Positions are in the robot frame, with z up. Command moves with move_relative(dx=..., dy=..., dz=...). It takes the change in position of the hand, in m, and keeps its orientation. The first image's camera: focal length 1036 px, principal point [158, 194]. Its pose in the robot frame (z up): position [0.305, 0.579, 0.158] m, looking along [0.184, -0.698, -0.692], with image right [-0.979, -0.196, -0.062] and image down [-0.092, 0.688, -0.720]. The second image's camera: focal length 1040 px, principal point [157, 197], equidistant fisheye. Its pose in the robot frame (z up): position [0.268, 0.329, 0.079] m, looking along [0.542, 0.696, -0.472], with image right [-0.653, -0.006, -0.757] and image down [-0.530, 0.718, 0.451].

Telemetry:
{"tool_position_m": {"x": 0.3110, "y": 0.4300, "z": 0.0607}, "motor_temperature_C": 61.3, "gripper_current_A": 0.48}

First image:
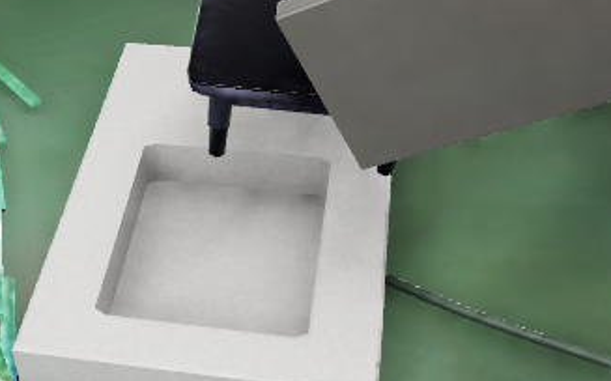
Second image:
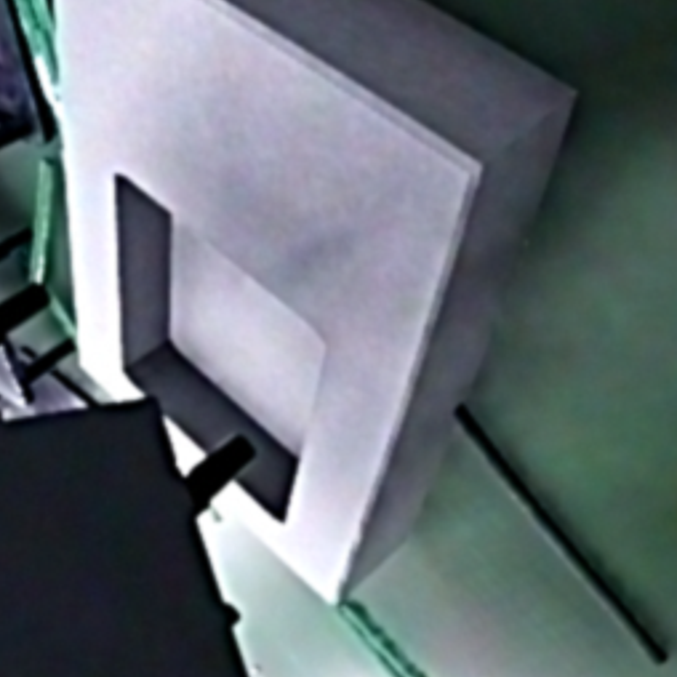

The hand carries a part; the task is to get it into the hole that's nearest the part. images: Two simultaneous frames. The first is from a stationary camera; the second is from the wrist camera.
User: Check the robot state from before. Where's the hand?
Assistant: {"x": 0.3110, "y": 0.4300, "z": 0.0607}
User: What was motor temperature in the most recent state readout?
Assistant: 61.3 C
